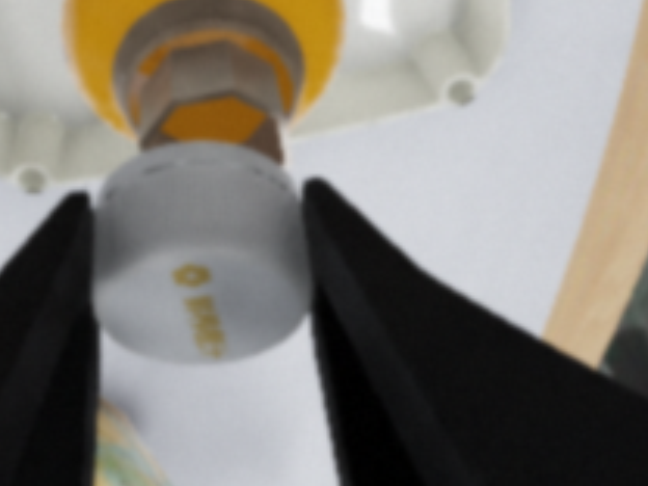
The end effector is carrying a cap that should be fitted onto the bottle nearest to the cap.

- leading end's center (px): (197, 212)
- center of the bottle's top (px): (217, 154)
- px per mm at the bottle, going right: 6.2
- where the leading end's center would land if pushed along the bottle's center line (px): (194, 164)
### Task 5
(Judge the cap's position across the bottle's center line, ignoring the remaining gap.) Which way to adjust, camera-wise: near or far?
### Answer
Near.
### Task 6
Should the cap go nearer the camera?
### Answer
Yes
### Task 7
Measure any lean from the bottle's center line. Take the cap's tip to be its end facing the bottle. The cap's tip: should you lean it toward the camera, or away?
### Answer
away
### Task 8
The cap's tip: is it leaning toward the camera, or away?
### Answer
toward
